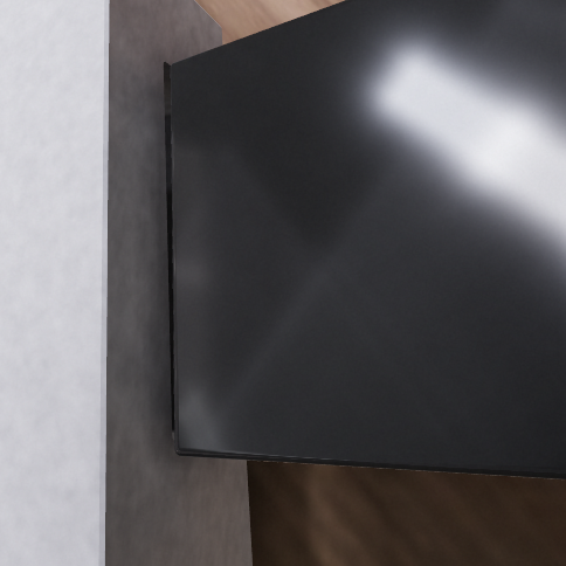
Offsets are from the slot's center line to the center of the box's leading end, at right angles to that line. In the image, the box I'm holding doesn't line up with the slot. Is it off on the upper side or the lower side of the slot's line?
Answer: lower
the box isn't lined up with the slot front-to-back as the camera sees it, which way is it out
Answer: forward, toward the camera
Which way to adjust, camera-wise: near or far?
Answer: Far.
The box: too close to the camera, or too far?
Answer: Too close
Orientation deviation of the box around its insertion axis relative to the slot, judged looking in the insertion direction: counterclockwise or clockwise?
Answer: clockwise
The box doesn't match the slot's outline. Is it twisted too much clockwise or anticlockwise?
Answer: clockwise
